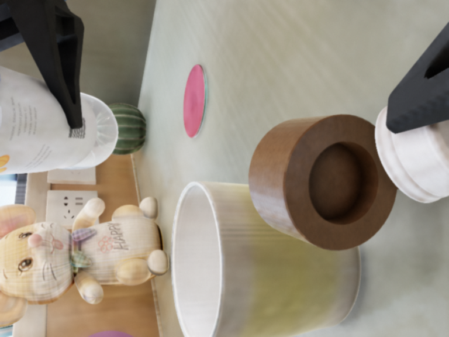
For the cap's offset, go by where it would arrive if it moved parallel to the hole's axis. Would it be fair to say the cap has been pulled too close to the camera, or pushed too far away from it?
pulled
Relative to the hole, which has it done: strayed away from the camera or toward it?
toward
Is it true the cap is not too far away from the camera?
Yes
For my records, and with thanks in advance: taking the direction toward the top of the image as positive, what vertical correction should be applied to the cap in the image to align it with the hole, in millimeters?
-12.4 mm
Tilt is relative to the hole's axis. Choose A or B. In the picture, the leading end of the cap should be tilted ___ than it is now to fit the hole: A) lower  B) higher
B
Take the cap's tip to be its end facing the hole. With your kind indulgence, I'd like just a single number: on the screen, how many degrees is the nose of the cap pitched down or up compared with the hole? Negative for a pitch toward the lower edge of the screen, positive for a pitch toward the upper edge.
-22.4°
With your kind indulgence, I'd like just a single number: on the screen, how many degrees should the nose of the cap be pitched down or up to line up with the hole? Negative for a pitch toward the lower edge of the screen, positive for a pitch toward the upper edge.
+22.4°
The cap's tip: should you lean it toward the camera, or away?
away
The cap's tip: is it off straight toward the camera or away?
Toward, by 8.7°.
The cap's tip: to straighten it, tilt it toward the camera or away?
Away, by 8.7°.
